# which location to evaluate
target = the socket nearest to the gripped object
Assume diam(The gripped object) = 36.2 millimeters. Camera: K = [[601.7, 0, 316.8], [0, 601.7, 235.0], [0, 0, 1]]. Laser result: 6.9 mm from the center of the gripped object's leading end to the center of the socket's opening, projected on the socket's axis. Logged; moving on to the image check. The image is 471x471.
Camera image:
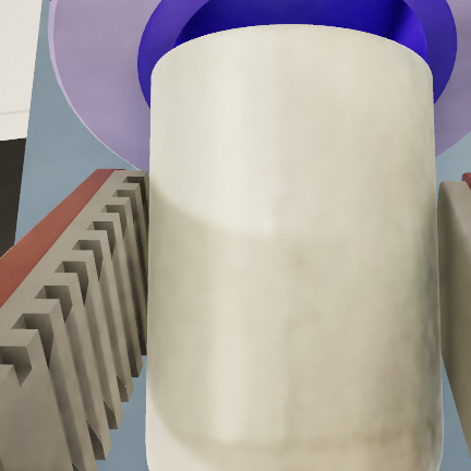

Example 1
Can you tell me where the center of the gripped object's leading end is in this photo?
(293, 84)

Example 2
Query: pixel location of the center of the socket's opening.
(300, 79)

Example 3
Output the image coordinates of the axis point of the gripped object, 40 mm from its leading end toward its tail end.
(295, 394)

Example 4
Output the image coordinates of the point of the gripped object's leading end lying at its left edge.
(156, 87)

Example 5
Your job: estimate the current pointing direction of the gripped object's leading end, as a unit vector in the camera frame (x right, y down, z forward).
[-0.01, -0.99, 0.11]

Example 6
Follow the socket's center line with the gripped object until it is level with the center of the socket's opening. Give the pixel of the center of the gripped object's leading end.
(288, 47)

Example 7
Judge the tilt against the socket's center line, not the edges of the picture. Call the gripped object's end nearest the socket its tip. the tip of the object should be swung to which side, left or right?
left

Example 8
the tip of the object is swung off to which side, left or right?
right

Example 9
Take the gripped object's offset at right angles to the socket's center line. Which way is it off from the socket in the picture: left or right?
Left

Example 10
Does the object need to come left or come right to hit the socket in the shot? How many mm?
Right, 1 mm

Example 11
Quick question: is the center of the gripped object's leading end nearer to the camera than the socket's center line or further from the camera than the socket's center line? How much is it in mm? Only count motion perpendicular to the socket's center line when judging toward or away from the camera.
nearer, 7 mm

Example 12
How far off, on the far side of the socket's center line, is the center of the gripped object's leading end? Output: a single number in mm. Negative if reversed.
-7

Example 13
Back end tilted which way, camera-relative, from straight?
Away from the camera.

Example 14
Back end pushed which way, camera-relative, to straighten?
Toward the camera.
